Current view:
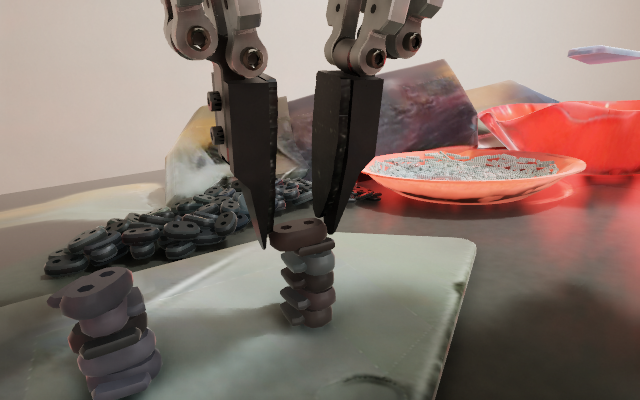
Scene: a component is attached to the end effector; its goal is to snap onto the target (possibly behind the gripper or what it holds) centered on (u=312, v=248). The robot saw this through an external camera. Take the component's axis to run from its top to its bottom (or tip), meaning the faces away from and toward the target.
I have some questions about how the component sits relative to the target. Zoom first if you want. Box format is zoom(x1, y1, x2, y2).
zoom(260, 210, 360, 310)
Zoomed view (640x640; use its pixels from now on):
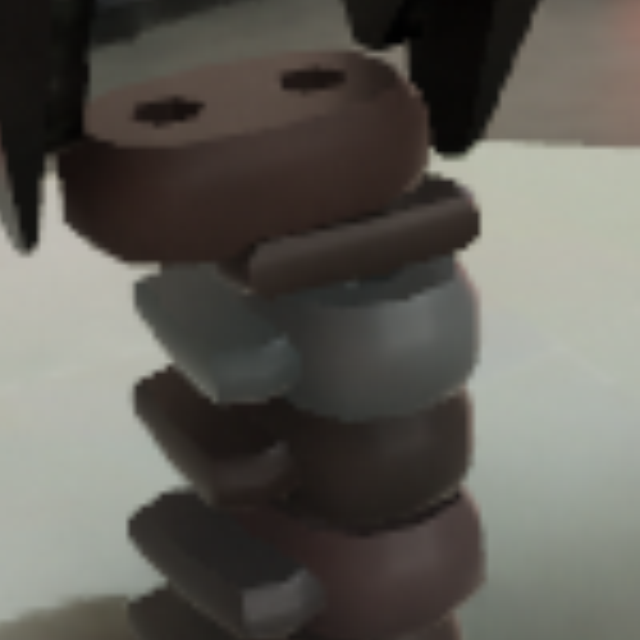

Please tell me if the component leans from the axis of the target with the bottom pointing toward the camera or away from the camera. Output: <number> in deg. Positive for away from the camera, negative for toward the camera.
+1

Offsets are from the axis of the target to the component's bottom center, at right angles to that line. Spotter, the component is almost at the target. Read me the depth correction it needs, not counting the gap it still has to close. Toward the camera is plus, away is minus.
-5 mm

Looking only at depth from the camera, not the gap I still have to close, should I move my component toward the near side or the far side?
Toward the far side.

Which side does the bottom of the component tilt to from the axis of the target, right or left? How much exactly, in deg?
right, 1°

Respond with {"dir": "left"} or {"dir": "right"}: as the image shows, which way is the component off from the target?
{"dir": "left"}

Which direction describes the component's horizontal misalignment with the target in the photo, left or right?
Left

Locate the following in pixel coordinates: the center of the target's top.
(337, 244)

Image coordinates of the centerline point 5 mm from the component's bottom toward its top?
(242, 130)

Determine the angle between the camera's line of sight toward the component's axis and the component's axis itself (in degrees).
67°

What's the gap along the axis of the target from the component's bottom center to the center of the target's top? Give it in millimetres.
5 mm

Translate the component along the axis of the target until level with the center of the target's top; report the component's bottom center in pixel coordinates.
(254, 284)

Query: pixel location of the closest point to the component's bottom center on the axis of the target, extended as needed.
(332, 173)

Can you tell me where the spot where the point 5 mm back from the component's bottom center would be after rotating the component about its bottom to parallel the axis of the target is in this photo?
(242, 130)
